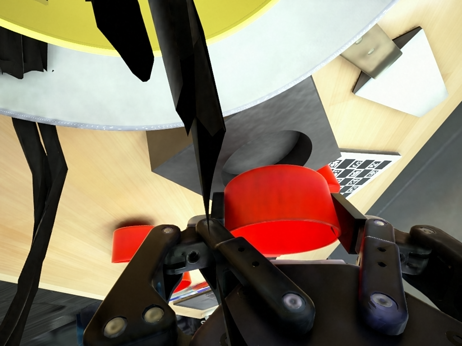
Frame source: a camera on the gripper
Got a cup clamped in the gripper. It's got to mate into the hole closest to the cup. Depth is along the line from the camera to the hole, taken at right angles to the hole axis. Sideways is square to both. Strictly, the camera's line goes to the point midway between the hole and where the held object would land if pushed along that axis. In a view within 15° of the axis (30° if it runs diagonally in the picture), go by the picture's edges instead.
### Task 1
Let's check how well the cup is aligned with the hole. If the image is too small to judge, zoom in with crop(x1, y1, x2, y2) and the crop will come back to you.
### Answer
crop(140, 90, 330, 280)
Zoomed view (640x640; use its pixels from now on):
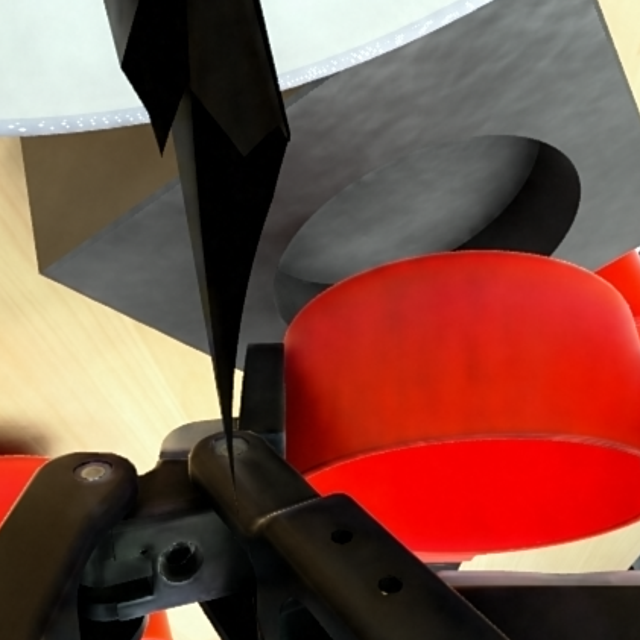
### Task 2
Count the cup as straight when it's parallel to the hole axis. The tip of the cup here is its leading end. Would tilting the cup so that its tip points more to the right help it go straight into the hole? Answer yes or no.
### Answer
no
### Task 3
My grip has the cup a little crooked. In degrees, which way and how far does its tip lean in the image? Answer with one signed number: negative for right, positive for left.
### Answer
-16°
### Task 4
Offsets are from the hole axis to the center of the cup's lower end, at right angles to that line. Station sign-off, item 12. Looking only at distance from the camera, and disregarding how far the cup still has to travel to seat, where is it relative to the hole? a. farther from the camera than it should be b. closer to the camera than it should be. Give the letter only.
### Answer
b
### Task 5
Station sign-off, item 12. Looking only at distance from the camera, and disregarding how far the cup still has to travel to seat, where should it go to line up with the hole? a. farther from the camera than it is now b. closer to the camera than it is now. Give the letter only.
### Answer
a
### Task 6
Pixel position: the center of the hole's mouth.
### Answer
(428, 255)
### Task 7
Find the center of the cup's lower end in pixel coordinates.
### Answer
(451, 338)
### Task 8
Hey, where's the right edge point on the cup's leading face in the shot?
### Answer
(626, 308)
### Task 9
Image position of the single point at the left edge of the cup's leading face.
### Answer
(297, 365)
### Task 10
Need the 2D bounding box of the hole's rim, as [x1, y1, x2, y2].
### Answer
[273, 135, 580, 346]
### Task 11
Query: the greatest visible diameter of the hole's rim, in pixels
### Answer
330
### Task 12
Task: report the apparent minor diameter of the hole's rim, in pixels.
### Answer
173
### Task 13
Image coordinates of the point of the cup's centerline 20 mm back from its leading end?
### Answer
(461, 428)
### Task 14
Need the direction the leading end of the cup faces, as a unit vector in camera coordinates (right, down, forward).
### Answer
[-0.01, -0.85, 0.53]
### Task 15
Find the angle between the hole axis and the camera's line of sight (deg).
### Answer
58
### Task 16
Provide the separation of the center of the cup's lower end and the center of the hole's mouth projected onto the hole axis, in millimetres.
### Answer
28.2
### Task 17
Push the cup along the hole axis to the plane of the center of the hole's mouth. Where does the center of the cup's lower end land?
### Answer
(404, 236)
